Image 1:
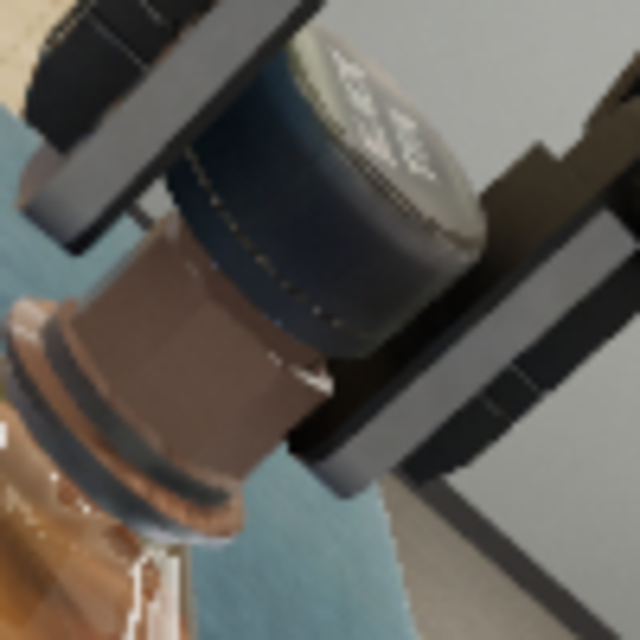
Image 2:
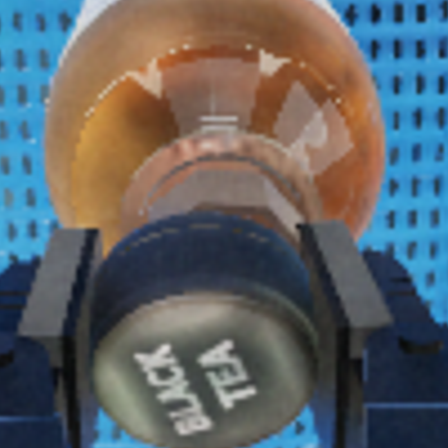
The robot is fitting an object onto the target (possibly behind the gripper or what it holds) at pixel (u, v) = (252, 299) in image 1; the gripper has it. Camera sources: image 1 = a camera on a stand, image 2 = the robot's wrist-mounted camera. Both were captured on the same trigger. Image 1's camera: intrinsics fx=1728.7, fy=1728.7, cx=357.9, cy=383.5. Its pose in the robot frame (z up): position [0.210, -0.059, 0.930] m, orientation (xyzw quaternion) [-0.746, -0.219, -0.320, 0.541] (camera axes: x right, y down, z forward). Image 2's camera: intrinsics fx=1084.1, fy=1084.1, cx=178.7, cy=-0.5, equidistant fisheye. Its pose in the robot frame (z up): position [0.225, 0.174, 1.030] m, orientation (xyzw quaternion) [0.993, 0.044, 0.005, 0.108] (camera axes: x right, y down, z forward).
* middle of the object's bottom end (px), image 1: [267, 236]
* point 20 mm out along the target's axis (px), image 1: [398, 158]
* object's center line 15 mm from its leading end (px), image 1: [380, 137]
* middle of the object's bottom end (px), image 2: [201, 300]
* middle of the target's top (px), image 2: [226, 279]
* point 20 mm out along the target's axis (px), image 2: [232, 351]
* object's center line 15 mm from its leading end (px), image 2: [204, 374]
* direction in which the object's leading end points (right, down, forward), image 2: [-0.01, -0.39, 0.92]
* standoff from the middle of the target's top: 5.8 mm
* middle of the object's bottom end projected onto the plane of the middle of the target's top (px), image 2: [200, 281]
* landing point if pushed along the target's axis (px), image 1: [226, 276]
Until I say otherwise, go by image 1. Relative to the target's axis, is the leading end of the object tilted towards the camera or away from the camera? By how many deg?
away, 10 degrees
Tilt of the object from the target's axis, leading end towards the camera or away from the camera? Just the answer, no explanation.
away
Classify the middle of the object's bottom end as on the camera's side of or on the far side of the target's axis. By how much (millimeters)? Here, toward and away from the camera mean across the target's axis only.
camera's side, 1.2 mm
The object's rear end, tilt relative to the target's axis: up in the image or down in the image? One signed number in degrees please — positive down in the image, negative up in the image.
+3
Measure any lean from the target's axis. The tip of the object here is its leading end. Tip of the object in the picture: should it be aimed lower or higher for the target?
lower
